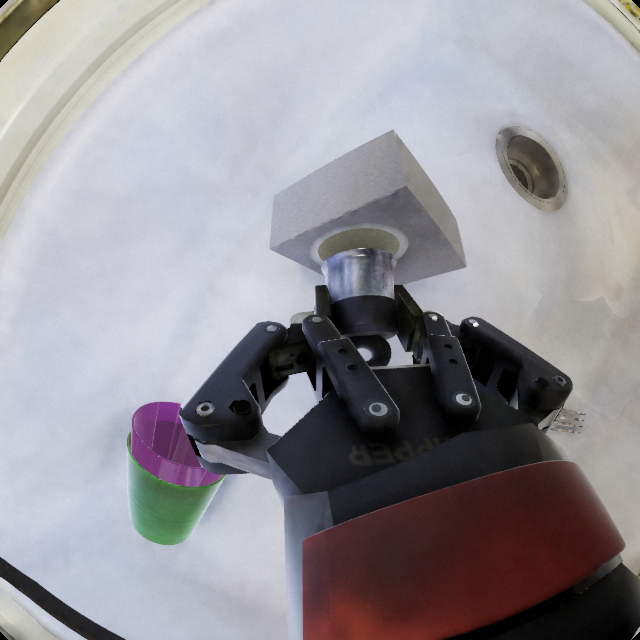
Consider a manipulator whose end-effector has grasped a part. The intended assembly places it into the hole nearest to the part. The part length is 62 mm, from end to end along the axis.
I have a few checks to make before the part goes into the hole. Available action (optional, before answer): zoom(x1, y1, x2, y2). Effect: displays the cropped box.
zoom(190, 150, 420, 380)
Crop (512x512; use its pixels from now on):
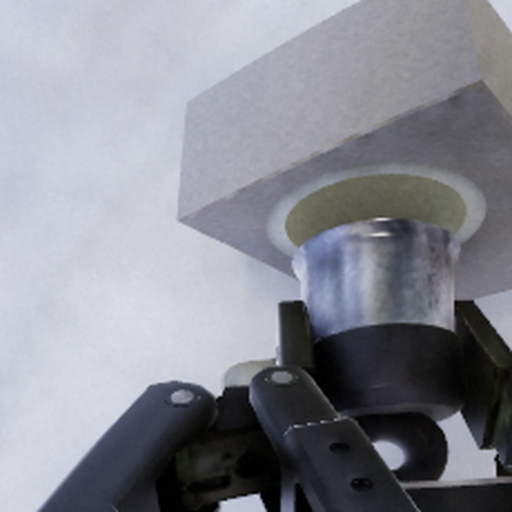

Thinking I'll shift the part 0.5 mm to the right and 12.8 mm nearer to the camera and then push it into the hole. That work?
Yes. It's already straight, so go ahead.

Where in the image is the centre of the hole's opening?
(375, 223)

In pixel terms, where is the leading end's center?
(376, 258)

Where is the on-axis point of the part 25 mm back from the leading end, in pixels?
(381, 351)

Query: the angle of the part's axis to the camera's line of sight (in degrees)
63.3

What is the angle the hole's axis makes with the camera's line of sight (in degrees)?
60.5

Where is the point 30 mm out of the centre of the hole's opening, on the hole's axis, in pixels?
(383, 341)

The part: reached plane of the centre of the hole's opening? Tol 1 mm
No

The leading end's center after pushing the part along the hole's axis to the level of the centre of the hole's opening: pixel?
(375, 248)

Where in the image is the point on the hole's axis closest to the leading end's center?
(376, 234)
